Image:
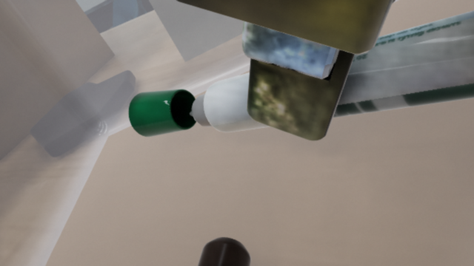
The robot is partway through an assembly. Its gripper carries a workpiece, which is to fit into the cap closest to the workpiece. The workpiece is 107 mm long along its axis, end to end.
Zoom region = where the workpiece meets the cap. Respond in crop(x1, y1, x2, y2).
crop(120, 10, 270, 160)
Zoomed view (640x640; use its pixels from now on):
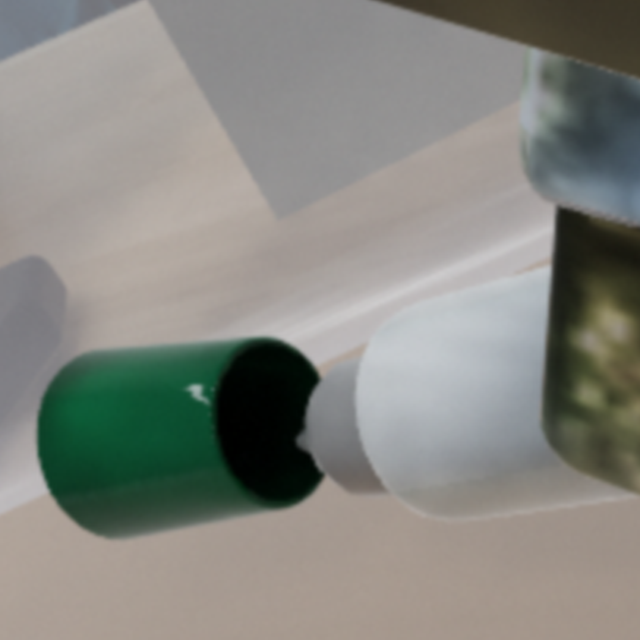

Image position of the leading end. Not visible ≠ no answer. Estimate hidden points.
(300,441)

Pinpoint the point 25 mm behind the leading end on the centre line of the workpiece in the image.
(520,395)

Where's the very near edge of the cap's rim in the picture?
(216,430)

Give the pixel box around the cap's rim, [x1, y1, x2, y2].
[216, 344, 331, 501]

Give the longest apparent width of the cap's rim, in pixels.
158 px

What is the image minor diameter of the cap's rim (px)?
112 px

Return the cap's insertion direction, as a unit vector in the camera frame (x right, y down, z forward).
[-0.79, 0.05, 0.61]

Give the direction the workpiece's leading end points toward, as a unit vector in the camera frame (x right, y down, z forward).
[-0.75, 0.10, 0.65]

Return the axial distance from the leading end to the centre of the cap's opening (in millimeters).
1.3 mm

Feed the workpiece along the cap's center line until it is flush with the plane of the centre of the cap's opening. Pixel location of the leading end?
(289,443)

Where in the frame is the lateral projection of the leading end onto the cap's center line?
(287,421)

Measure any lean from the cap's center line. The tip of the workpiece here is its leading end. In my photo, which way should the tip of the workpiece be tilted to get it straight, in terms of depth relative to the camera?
Toward the camera

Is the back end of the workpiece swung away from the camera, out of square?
No

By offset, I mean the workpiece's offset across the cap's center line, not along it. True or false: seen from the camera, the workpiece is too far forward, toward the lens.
False

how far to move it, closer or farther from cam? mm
closer, 1.3 mm

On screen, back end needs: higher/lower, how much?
Lower, 3.2°

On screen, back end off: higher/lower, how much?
Higher, 3.2°

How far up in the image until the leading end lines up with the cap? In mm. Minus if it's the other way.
1.9
